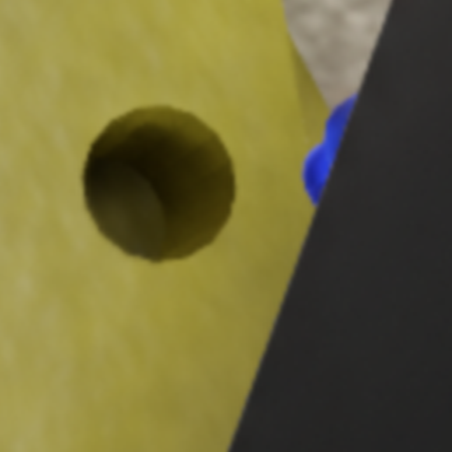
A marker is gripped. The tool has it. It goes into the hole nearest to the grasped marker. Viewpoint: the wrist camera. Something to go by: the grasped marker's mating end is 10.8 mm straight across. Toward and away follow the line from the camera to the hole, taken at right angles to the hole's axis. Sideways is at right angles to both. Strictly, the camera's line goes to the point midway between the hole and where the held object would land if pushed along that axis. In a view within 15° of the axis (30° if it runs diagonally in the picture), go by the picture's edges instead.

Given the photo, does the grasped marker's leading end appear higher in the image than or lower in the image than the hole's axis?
Lower
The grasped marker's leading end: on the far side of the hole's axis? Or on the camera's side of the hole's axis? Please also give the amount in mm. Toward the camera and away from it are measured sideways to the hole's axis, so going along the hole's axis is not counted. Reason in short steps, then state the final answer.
Leading end at (334, 182), hole at (161, 182)
Gap along the axis ≈ 19.6 mm
Pushed straight in, it lands at (246, 229)
Its miss has a component of 50.1 px away from the camera
Scale that way ≈ 10.38 px/mm
Offset = 50.1 / 10.38 = 4.8 mm
Answer: Far side, 4.8 mm
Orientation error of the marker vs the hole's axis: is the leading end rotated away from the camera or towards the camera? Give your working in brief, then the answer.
If it were straight, the marker would be seen about 28° from end-on
It's seen about 45° from end-on
Its back end leans 45 - 28 = 17° away from the camera, so its leading end points towards the camera
Answer: Towards
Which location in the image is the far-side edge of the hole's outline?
(225, 145)
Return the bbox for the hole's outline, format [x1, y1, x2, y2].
[82, 105, 236, 262]
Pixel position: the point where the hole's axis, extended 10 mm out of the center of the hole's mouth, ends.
(198, 156)
